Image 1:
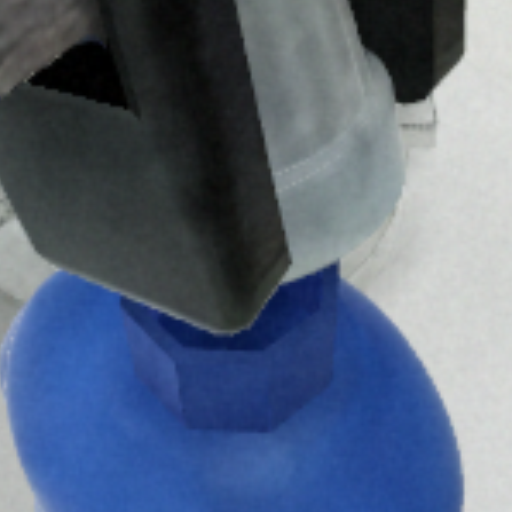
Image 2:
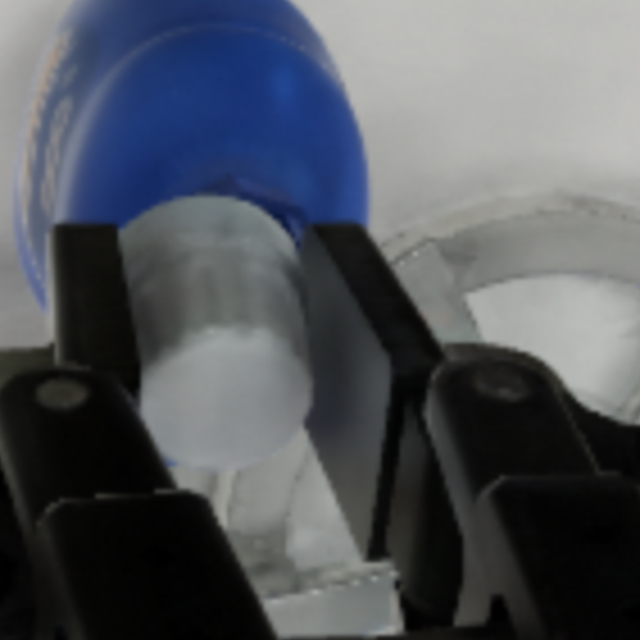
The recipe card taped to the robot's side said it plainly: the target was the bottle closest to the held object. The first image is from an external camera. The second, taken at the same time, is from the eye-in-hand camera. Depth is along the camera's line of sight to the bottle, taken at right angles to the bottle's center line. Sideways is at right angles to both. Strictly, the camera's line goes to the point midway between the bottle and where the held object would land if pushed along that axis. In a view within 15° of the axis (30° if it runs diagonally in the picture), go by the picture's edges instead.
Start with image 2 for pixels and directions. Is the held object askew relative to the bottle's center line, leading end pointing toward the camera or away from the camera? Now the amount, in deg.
15° toward

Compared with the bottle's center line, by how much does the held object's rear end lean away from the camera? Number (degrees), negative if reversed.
15
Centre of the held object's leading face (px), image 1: (265, 192)
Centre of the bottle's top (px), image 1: (233, 272)
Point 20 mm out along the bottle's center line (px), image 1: (229, 94)
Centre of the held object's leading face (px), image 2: (197, 286)
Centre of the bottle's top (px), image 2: (248, 272)
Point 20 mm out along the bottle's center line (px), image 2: (277, 316)
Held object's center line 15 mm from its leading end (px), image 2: (214, 358)
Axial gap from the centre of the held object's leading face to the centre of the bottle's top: 4 mm
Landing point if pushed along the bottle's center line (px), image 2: (194, 279)
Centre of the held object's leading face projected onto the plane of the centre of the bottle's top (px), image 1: (265, 219)

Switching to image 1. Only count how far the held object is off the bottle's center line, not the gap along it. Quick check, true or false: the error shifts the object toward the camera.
False

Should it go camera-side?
Yes.
